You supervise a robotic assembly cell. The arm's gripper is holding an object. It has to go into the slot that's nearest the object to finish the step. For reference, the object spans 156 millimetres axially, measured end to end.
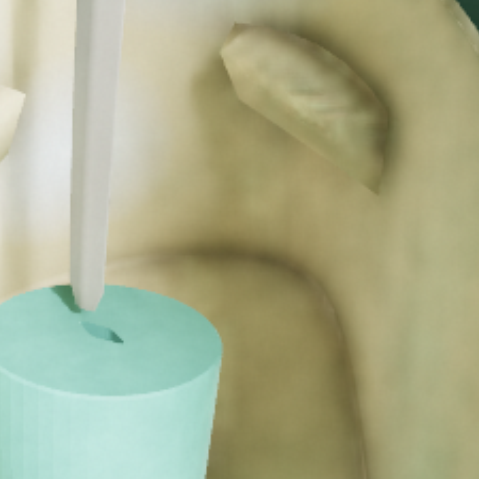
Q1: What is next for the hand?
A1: Tilt the object's rear end 8.1 degrees away from the camera, pivoting on its leading end. Shift the object 3 mm right and 2 mm towards the camera. Then slide it straight in.
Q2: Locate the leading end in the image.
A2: (85, 307)
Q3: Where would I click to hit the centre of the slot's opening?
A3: (101, 332)
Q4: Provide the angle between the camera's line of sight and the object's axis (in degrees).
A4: 56.4 degrees
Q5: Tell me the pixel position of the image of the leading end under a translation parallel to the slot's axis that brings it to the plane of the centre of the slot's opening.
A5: (84, 327)
